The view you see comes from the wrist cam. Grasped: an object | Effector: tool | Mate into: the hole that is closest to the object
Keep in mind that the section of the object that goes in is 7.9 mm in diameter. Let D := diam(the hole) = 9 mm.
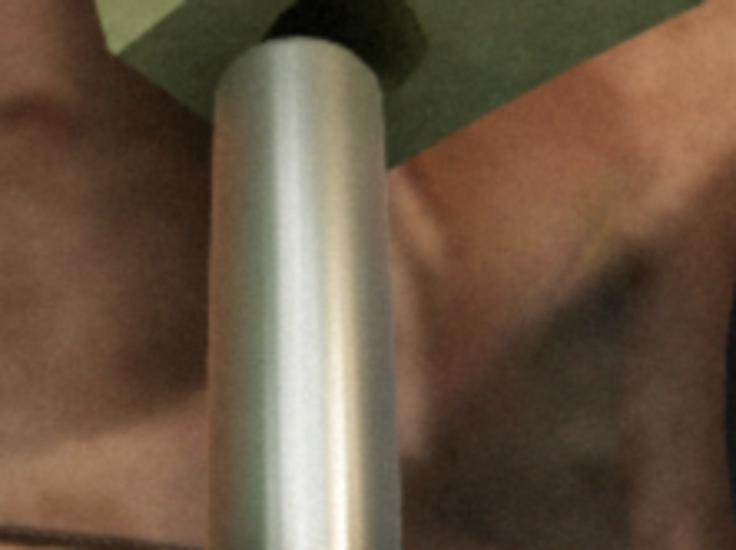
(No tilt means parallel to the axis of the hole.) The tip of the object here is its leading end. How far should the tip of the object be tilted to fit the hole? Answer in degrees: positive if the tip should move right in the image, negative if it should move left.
-16°
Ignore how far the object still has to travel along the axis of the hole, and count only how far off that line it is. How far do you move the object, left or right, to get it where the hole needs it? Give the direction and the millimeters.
2.8 mm right
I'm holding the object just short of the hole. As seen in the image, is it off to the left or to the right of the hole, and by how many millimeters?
To the left, 2.8 mm
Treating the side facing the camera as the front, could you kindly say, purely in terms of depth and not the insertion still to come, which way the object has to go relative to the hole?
Toward the back
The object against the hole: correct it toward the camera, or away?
away
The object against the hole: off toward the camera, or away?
toward the camera
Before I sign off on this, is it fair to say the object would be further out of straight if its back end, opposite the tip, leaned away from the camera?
Yes
